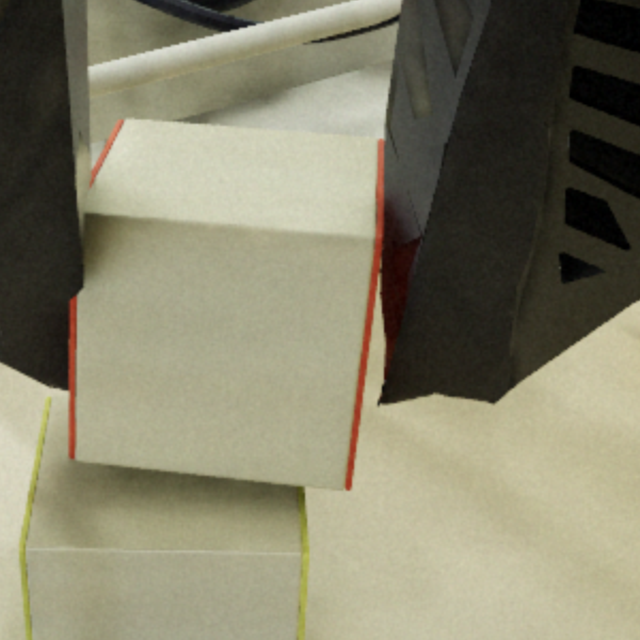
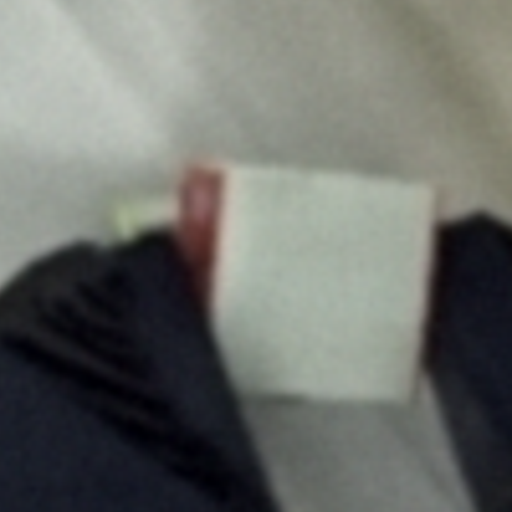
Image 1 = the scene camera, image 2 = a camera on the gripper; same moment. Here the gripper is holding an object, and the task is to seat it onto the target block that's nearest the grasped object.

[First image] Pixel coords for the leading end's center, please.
(221, 410)
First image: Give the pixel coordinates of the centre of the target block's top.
(167, 466)
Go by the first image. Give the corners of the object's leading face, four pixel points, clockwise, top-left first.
(113, 340), (356, 364), (350, 493), (68, 461)
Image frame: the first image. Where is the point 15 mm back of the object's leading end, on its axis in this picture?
(229, 291)
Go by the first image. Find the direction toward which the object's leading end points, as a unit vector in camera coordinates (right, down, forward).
[-0.02, 0.87, 0.50]
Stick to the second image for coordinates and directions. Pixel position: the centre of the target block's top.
(230, 313)
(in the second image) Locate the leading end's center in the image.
(272, 266)
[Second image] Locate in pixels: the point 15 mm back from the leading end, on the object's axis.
(297, 277)
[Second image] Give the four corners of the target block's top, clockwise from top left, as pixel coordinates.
(130, 220), (329, 215), (325, 401), (130, 408)
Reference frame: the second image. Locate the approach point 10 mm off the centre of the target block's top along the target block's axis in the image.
(240, 327)
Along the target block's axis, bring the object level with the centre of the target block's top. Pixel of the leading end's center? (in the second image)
(269, 263)
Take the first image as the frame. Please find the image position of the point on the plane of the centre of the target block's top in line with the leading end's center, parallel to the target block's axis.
(221, 428)
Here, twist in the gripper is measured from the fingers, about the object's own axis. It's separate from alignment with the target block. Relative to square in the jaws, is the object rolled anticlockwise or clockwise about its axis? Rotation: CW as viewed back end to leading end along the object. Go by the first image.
clockwise
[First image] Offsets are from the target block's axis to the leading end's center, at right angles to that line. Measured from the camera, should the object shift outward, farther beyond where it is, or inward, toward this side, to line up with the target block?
Inward
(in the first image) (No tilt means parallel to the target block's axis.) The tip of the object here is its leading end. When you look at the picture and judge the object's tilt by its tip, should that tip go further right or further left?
The tip should go further right.
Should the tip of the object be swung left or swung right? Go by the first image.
It should be swung right.
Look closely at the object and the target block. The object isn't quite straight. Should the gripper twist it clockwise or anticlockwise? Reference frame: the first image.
anticlockwise
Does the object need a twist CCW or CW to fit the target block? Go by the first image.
It needs a 6° twist CCW.
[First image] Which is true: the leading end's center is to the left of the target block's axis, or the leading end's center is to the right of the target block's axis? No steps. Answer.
right
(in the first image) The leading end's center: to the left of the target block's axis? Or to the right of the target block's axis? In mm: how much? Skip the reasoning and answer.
6.1 mm right
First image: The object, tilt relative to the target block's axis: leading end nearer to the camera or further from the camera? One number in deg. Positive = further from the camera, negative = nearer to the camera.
-4
